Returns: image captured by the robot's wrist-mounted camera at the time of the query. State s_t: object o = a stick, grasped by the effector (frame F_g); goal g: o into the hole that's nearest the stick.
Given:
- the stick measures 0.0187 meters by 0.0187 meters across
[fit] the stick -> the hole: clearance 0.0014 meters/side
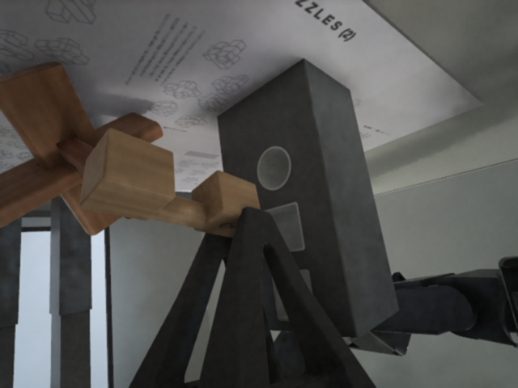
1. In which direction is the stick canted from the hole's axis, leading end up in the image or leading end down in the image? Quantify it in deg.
11° down
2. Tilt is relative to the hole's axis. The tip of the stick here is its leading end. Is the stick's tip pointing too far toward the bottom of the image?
Yes
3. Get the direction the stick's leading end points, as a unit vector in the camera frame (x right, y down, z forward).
[0.69, 0.25, 0.68]
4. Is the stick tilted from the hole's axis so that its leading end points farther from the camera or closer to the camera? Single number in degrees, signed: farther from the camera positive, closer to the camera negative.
-1
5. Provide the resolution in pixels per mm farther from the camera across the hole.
1.5
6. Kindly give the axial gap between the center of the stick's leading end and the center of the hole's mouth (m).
0.0271
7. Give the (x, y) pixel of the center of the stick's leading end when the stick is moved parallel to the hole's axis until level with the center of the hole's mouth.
[283, 212]
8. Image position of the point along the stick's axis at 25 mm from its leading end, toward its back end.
[197, 197]
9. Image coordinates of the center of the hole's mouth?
[282, 229]
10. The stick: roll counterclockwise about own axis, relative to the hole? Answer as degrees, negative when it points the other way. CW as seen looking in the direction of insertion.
15
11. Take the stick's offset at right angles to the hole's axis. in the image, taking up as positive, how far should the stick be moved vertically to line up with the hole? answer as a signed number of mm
-8.5 mm
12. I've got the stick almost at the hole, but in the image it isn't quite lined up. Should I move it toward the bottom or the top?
bottom
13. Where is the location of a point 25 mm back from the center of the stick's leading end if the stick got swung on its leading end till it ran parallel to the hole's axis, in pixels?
[197, 210]
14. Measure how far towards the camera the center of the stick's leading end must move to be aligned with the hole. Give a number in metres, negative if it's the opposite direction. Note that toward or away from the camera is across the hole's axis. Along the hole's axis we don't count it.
-0.0011
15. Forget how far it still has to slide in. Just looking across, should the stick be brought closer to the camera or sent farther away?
farther away
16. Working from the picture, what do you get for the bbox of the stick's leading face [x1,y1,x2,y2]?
[228, 183, 264, 239]
